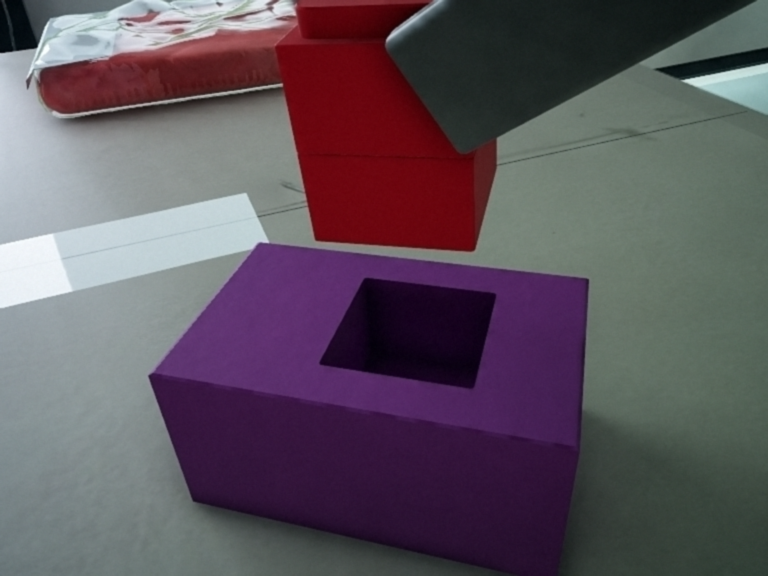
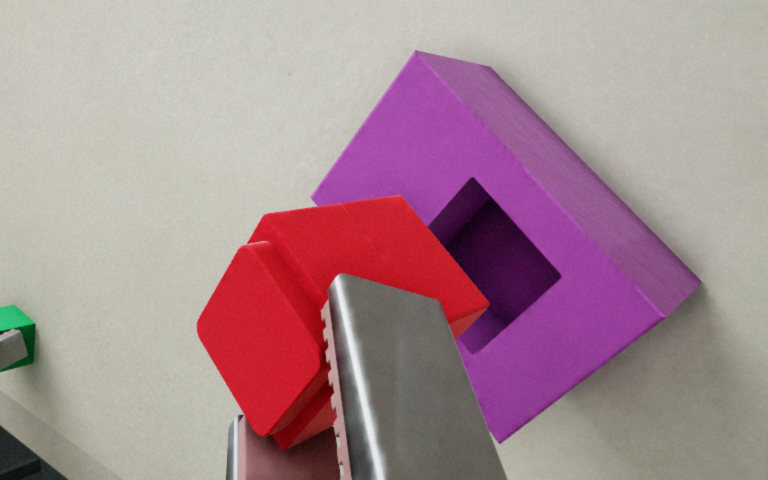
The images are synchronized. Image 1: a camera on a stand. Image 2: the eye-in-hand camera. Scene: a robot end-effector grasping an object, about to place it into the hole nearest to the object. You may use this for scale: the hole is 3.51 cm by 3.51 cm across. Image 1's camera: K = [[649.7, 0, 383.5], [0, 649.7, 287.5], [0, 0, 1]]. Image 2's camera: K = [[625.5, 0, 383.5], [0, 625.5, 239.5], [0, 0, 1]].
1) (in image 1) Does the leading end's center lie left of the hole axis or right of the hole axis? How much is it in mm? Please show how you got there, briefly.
Leading end at (410, 202), hole at (412, 326)
Gap along the axis ≈ 33.3 mm
Pushed straight in, it lands at (414, 326)
Its miss has a component of 1.7 px right
Scale that way ≈ 4.2 px/mm
Offset = 1.7 / 4.2 = 0.4 mm
=> Right, 0.4 mm

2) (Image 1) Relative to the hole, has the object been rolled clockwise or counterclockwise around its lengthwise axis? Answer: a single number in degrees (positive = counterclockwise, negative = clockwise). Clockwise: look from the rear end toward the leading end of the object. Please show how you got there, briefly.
Across its leading end, its midline runs from (338, 199) to (486, 206)
Matched to the hole, that would run from (339, 198) to (486, 207)
So it's rolled about 1° counterclockwise
=> 1

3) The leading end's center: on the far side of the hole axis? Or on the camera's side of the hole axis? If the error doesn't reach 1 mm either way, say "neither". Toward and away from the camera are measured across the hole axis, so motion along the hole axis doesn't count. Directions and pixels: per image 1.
neither

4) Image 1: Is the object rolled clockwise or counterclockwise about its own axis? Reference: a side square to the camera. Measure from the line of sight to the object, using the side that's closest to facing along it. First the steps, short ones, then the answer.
Across its leading end, its midline runs from (338, 199) to (486, 206)
Square to the camera, that would run from (335, 210) to (486, 195)
So it's rolled about 16° clockwise
=> Clockwise

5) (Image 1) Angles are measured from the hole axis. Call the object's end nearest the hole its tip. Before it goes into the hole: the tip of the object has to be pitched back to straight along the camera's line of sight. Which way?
Toward the lens

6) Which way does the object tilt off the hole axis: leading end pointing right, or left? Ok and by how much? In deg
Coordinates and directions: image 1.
Right, 3°

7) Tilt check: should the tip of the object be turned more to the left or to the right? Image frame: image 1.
left
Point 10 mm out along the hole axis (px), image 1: (411, 292)
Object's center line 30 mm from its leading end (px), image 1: (397, 60)
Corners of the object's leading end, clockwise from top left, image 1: (359, 163), (497, 168), (474, 252), (313, 241)
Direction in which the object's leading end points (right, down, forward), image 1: [0.10, 0.77, 0.62]
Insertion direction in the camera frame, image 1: [0.05, 0.81, 0.58]
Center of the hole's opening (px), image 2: (473, 268)
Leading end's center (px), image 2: (404, 292)
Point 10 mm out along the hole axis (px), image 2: (454, 274)
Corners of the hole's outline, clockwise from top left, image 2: (472, 175), (562, 276), (473, 356), (397, 260)
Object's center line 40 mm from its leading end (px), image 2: (266, 338)
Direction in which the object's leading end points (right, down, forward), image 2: [0.64, -0.14, 0.75]
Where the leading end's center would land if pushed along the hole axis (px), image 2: (474, 269)
